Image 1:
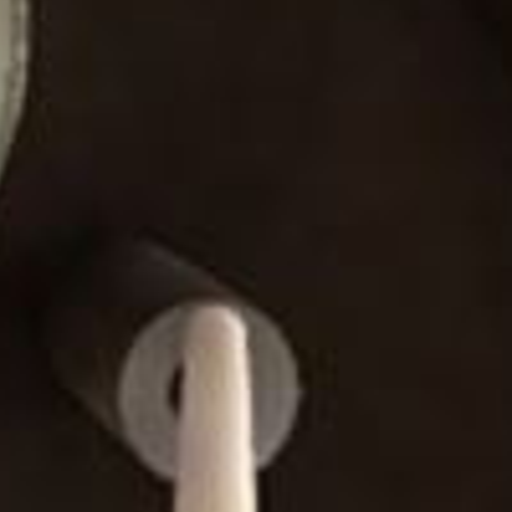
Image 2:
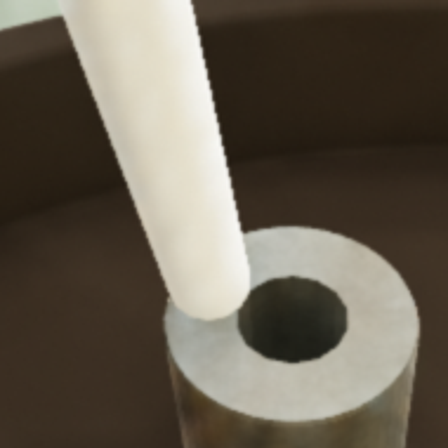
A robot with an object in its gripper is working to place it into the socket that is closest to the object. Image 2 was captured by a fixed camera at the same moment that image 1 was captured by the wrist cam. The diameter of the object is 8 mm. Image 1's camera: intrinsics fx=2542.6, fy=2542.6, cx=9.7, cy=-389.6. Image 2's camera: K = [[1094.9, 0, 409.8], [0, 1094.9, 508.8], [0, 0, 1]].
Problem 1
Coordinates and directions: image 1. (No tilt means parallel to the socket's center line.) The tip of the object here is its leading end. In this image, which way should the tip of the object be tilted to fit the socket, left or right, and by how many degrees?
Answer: Left, 15 degrees

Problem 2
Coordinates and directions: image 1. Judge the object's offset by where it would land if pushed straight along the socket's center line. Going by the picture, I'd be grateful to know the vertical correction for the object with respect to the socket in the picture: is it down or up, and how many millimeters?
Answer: Down, 8 mm

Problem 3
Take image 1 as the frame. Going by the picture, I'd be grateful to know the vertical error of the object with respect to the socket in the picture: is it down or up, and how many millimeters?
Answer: Up, 8 mm

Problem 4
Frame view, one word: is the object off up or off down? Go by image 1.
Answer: up
